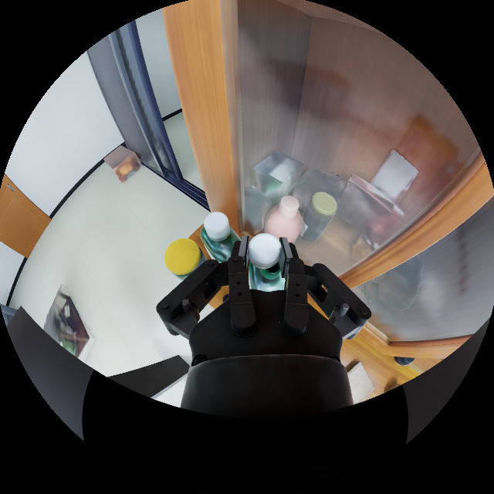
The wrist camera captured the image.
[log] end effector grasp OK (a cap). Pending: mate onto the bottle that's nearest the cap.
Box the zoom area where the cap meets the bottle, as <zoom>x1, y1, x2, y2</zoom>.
<zoom>210, 220, 310, 320</zoom>
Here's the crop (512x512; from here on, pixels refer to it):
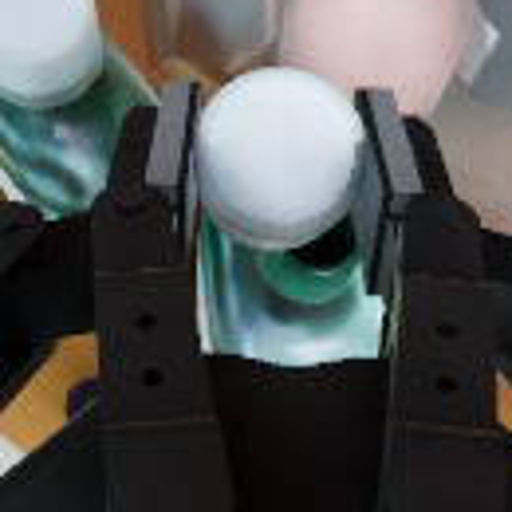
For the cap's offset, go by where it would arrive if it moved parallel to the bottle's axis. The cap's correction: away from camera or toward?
Toward the camera.
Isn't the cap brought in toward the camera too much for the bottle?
No
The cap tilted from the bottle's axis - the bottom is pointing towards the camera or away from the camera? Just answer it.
Away
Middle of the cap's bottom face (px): (273, 172)
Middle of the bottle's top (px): (319, 226)
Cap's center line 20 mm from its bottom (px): (280, 154)
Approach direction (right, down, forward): [0.01, 0.42, 0.91]
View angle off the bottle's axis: 20°
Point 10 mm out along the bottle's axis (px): (325, 209)
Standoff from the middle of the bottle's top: 16.5 mm
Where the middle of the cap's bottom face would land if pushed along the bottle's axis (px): (267, 201)
